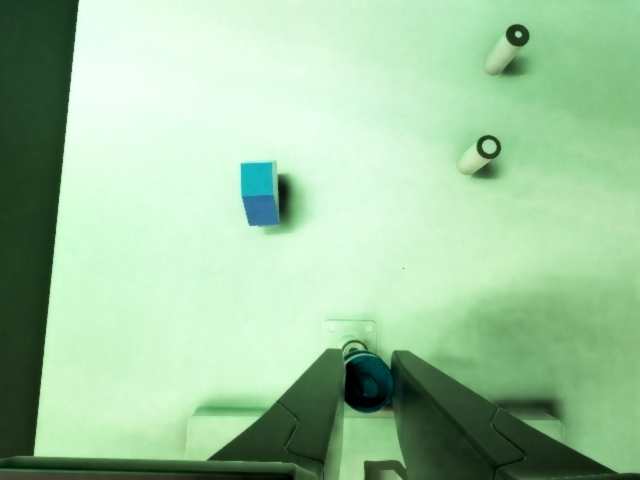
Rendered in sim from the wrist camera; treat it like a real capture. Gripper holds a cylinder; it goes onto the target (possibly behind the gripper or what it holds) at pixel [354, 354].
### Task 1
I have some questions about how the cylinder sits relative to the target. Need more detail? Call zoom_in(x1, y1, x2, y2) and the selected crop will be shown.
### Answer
zoom_in(290, 320, 410, 440)
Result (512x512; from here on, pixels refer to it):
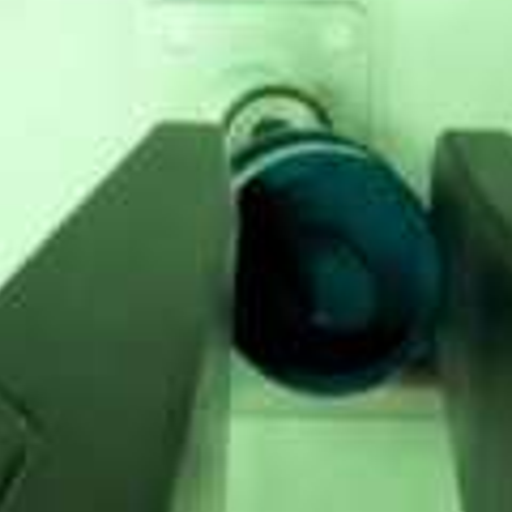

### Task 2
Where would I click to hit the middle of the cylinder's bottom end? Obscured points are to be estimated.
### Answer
[305, 240]

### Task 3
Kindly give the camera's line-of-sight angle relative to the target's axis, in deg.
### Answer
10

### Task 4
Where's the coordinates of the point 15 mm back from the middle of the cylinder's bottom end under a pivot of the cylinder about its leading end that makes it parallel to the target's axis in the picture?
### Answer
[338, 295]

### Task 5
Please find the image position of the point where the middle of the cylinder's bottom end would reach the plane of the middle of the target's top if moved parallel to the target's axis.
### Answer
[294, 221]

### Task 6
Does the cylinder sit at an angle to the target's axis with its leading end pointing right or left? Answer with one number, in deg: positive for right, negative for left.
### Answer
2

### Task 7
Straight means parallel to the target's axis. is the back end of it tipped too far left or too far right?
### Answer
left

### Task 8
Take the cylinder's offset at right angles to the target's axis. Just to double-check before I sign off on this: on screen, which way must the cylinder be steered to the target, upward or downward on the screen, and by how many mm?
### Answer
Upward, 5.0 mm

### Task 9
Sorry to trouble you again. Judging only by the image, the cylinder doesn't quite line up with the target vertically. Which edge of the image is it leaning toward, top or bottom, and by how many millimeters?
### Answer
Bottom, 5.0 mm

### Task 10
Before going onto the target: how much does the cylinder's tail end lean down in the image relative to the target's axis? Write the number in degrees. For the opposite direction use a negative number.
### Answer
-5

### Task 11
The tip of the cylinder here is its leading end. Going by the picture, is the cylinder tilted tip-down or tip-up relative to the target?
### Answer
tip-down
